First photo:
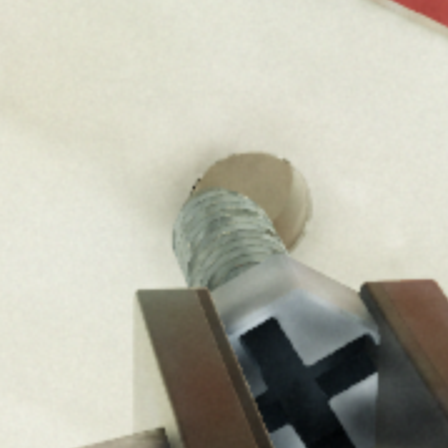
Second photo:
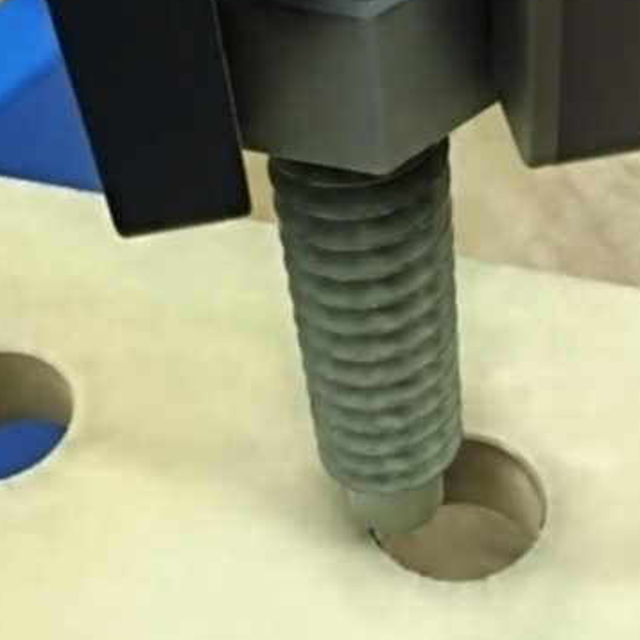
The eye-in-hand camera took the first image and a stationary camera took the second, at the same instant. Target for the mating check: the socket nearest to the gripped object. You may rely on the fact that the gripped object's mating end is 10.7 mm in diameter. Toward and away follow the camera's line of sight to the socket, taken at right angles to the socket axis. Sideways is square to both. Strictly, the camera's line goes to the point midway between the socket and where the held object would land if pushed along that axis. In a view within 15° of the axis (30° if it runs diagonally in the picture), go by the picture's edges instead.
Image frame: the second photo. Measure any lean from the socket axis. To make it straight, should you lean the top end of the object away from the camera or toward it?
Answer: toward
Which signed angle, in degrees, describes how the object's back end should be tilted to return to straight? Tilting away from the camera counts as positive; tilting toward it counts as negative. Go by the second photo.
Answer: -2°
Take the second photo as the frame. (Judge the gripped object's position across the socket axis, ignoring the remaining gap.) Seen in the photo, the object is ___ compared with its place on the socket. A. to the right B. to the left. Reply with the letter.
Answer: B
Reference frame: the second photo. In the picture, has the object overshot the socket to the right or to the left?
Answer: It has overshot to the left.
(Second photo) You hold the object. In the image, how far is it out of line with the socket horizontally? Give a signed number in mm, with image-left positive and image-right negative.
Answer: +5 mm
